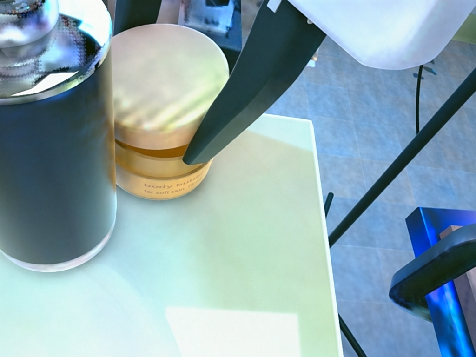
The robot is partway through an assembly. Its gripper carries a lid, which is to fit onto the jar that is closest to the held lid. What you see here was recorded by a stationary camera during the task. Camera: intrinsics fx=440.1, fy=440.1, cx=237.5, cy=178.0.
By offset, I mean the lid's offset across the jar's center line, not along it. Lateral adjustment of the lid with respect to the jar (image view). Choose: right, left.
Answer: Right
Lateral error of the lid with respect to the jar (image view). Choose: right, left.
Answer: Left
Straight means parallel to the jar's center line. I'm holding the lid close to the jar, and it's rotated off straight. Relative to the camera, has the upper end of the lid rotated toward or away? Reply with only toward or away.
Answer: toward
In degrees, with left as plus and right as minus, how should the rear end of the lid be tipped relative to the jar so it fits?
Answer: -10.9°
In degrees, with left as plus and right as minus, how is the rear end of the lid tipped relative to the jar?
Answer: +10.9°
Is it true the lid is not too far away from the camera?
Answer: No
